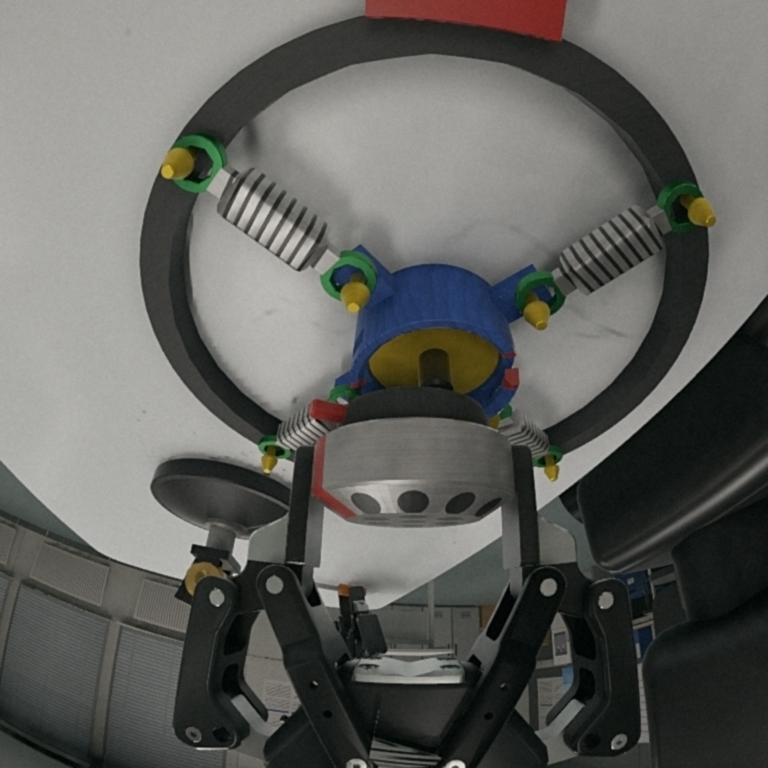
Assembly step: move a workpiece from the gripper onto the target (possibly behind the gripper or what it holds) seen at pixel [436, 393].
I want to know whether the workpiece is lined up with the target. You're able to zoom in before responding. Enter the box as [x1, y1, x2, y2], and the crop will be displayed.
[250, 330, 520, 600]
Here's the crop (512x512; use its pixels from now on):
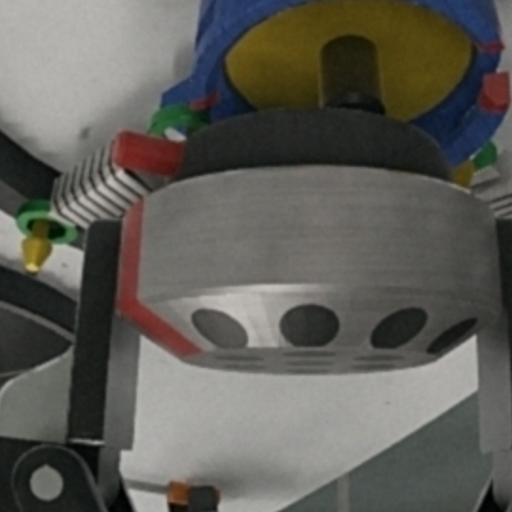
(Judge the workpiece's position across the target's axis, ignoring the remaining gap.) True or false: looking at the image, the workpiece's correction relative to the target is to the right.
True
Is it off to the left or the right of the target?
left
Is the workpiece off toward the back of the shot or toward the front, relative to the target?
Toward the back
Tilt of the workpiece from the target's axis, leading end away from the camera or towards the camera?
Towards
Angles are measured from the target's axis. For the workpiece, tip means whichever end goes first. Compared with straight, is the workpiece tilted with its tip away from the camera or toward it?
It's tilted with its tip toward the camera.
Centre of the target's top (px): (353, 119)
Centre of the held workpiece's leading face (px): (309, 163)
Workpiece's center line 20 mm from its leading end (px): (309, 274)
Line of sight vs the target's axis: 50.5°
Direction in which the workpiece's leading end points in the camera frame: [0.02, -0.90, 0.44]
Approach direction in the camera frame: [0.03, -0.75, 0.66]
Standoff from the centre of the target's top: 8.4 mm
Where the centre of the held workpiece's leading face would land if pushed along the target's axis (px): (308, 126)
